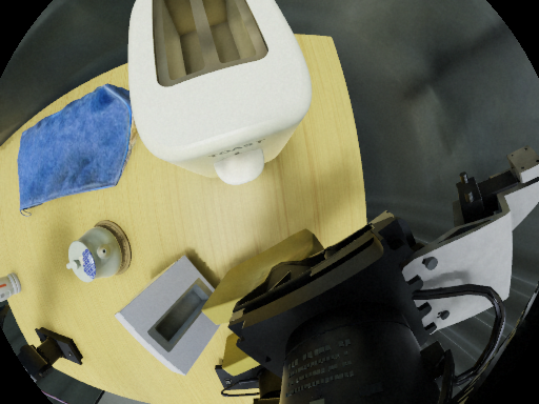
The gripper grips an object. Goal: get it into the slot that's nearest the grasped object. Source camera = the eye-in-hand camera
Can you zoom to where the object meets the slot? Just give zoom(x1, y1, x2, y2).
zoom(60, 114, 350, 404)
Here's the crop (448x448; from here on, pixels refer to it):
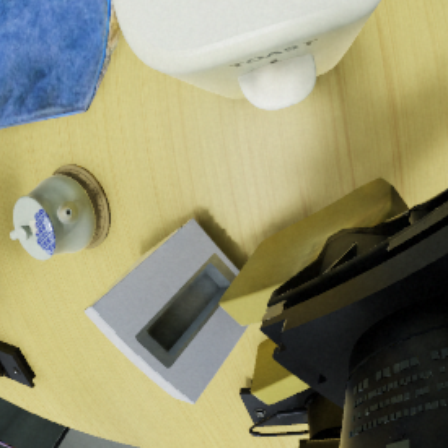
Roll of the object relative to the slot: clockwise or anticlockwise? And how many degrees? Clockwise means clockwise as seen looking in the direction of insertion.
1 deg anticlockwise
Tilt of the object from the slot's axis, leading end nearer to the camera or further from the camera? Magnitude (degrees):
4 deg nearer
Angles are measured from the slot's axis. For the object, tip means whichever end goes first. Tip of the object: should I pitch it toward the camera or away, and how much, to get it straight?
Away, 4°
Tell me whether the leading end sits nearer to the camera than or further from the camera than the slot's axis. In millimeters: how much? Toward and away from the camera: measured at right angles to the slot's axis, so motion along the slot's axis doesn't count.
43.1 mm further
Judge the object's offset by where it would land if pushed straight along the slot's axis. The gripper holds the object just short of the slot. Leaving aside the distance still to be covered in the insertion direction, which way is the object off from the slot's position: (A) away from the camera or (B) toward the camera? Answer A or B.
A
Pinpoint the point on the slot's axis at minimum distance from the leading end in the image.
(209, 302)
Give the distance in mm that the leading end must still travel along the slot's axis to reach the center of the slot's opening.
Hard to tell at this size: about 10 to 38 mm. A closer look would help.
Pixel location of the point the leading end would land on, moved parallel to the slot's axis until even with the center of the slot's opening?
(231, 287)
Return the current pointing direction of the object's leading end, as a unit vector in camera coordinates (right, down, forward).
[-0.76, 0.52, 0.39]
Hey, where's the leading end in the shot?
(250, 280)
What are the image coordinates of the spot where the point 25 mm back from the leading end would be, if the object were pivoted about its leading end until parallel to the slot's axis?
(269, 273)
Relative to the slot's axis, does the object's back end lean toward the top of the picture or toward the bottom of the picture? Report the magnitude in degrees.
1 deg up
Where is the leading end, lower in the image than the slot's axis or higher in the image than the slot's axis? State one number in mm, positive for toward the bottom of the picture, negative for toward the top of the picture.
-6.5
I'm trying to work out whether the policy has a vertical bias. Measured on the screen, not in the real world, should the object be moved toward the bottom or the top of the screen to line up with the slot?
Bottom
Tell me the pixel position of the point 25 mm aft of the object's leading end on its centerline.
(271, 272)
